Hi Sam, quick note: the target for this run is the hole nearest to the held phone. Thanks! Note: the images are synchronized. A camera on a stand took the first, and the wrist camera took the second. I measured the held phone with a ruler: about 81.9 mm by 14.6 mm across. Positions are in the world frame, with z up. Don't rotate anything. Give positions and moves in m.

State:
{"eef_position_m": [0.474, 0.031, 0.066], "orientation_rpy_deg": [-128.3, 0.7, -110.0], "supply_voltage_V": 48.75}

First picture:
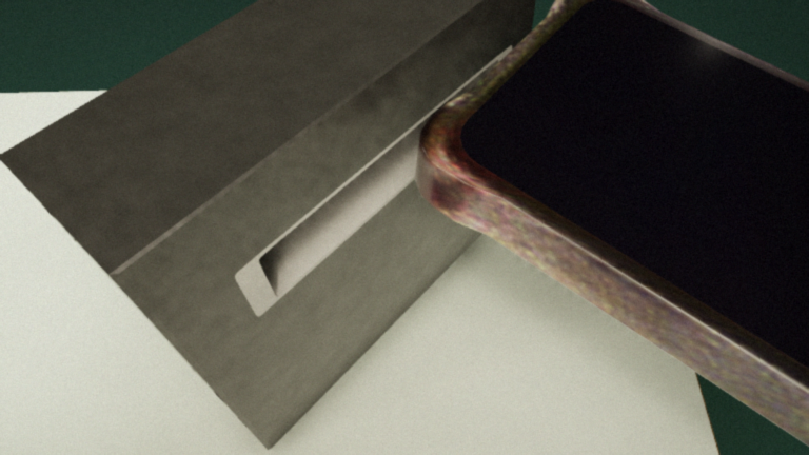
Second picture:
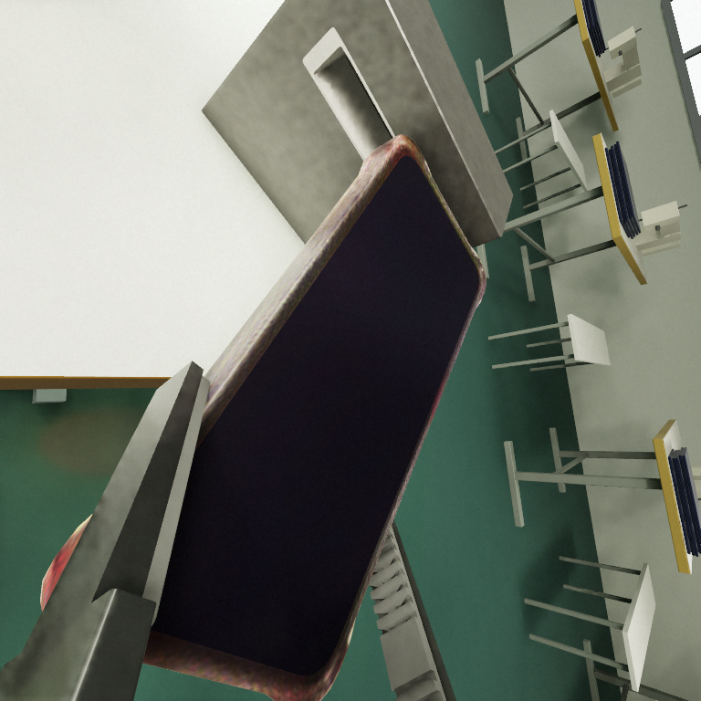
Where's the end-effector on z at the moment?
0.066 m
